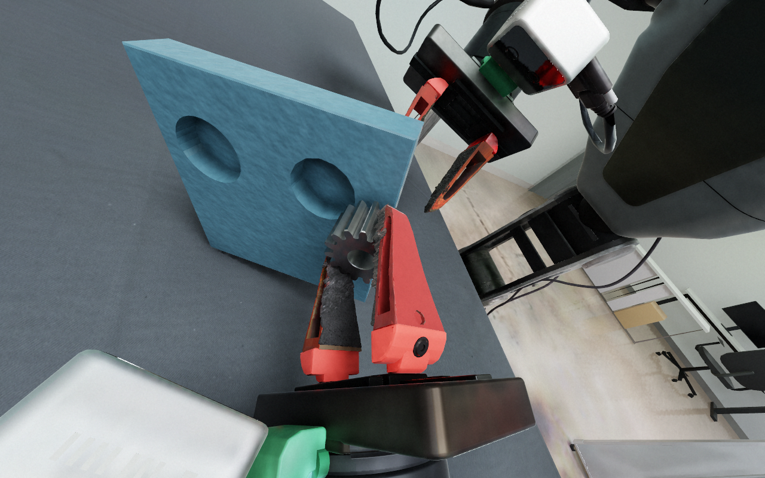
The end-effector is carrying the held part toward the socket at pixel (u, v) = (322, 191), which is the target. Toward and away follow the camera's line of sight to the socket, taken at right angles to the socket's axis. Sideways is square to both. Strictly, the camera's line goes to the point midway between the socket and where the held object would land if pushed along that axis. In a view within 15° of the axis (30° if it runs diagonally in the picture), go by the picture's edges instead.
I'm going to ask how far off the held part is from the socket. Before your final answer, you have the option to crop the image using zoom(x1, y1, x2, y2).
zoom(260, 90, 510, 340)
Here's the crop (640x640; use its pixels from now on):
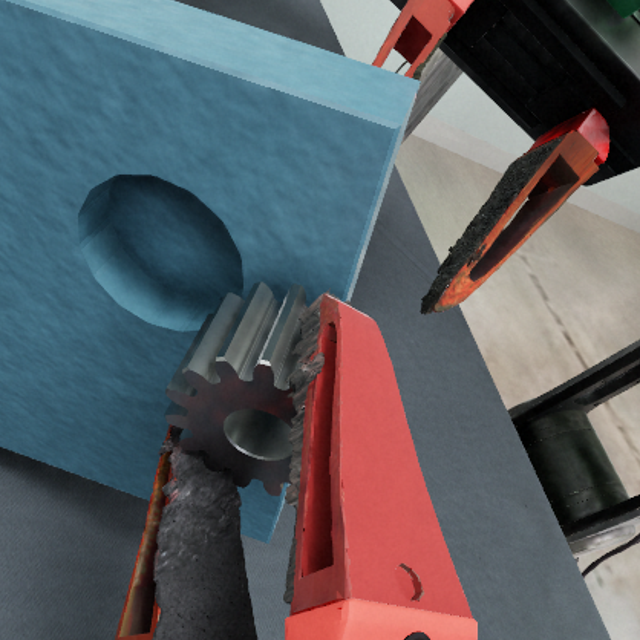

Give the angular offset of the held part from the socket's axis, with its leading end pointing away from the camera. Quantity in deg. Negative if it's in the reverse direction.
-1

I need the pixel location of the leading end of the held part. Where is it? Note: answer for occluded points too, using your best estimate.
(290, 355)

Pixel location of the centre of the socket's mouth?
(159, 259)

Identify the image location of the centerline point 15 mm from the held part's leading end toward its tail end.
(273, 400)

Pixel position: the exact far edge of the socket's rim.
(133, 314)

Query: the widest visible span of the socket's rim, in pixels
187

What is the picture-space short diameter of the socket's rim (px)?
132

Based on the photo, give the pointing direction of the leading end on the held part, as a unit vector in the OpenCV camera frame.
[0.22, -0.68, 0.70]

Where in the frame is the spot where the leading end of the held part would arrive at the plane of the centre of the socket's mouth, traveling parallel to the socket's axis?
(302, 329)

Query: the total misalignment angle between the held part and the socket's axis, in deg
3
